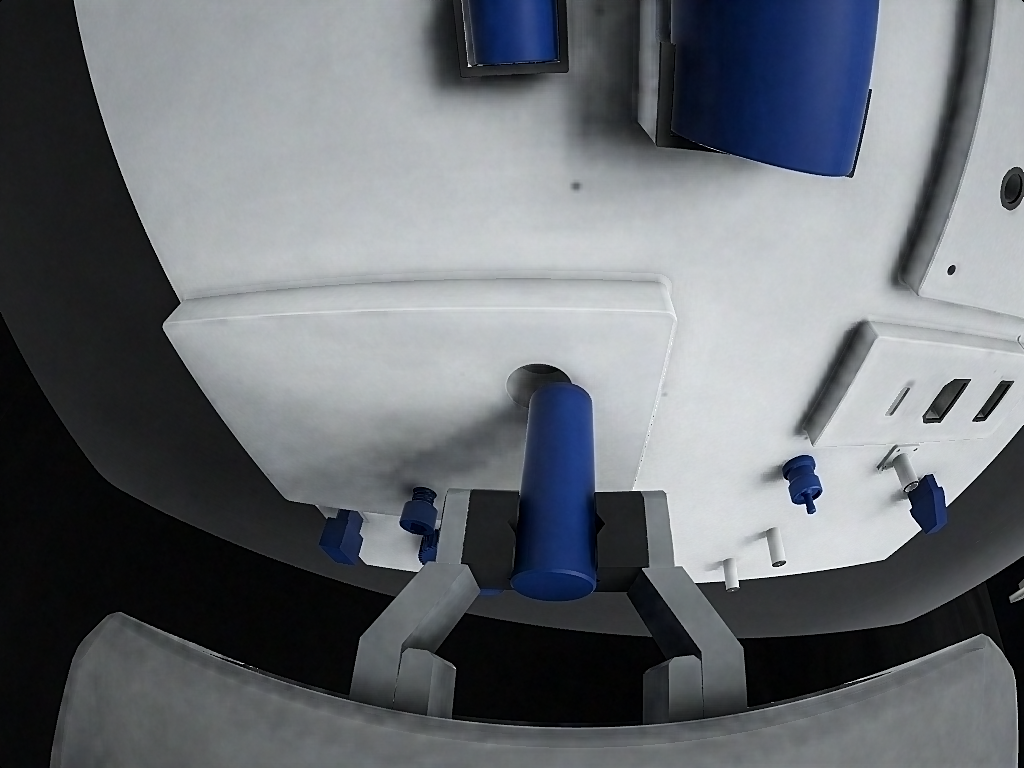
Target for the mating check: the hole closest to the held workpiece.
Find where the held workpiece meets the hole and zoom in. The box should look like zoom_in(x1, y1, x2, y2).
zoom_in(360, 290, 730, 660)
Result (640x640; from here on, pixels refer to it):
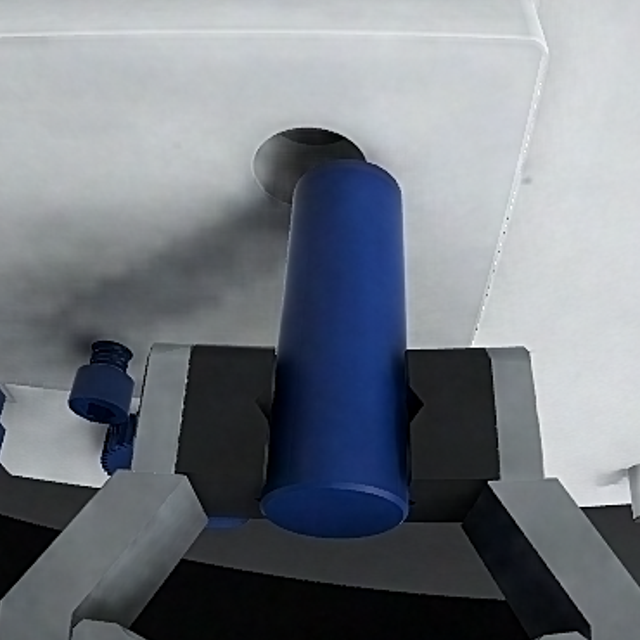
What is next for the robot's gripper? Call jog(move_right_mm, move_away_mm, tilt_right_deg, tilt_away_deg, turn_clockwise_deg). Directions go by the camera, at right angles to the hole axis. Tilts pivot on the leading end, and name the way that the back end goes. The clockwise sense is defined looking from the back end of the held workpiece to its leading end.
jog(-5.8, -3.6, 0, 4, 0)
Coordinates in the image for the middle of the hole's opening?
(309, 170)
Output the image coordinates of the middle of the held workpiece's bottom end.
(347, 197)
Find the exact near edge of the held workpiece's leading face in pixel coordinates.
(350, 156)
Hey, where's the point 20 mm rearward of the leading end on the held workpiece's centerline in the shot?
(344, 303)
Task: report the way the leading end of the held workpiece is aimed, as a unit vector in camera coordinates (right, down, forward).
[0.10, -0.67, 0.74]
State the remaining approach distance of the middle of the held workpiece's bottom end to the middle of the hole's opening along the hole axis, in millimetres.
1.8 mm
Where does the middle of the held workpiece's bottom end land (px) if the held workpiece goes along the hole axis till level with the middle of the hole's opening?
(348, 188)
